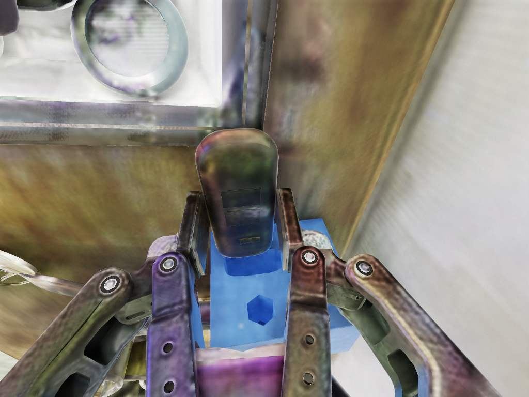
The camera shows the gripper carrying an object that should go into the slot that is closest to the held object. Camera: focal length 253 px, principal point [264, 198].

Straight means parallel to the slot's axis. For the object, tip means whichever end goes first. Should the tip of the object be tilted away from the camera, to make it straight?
No
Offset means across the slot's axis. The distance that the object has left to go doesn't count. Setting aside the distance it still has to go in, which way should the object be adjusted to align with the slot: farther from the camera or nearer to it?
Nearer
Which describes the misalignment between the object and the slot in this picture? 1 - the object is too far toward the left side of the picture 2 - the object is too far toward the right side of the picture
1
